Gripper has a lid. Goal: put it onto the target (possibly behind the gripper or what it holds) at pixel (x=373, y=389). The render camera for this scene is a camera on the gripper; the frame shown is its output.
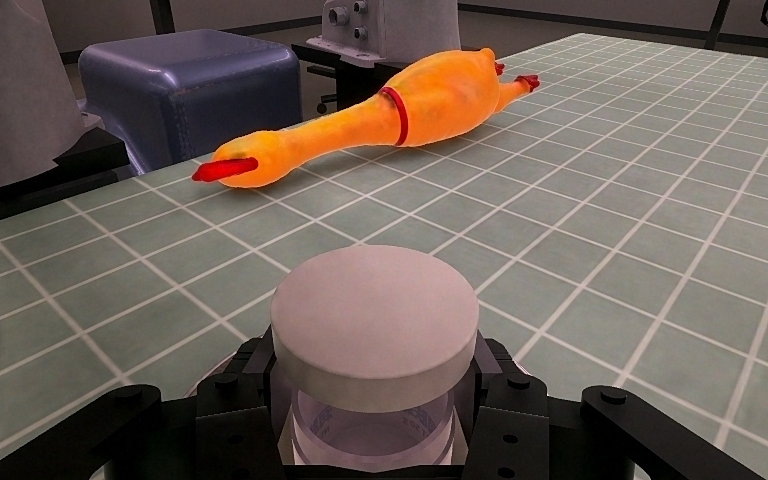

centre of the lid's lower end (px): [374, 332]
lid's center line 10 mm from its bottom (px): [375, 303]
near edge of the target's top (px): [372, 462]
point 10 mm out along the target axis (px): [373, 363]
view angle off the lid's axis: 48.1°
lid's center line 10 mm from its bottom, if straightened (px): [375, 303]
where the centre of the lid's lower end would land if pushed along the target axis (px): [374, 380]
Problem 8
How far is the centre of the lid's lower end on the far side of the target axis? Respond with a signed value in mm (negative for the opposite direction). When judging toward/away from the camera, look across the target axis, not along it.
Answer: 3.2
